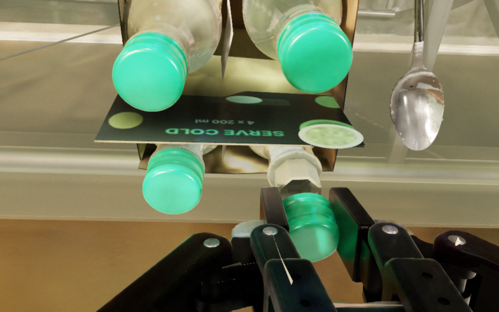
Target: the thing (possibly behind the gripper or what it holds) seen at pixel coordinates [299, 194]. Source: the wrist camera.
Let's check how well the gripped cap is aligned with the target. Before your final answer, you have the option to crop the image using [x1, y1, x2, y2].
[220, 150, 340, 270]
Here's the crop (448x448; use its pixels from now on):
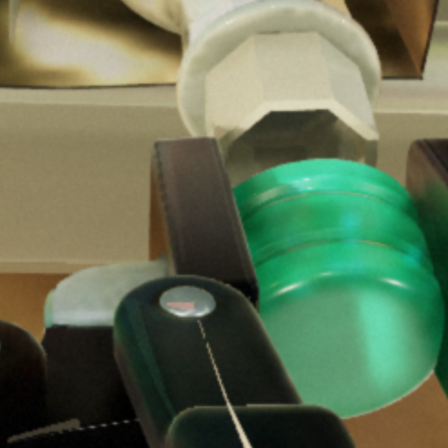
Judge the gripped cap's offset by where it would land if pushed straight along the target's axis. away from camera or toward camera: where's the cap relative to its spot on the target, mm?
away from camera, 3.5 mm
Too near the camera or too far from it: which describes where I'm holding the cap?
Too far from it.
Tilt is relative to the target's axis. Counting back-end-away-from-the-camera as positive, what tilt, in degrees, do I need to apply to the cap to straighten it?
-6 degrees
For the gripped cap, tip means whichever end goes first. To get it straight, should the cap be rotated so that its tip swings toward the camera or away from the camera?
Away from the camera
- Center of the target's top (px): (295, 165)
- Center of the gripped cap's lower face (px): (308, 235)
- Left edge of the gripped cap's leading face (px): (199, 256)
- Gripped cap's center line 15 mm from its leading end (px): (329, 339)
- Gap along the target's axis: 0.82 cm
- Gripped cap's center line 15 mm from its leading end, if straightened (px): (329, 330)
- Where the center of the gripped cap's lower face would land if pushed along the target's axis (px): (298, 188)
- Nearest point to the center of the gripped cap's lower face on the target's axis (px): (305, 211)
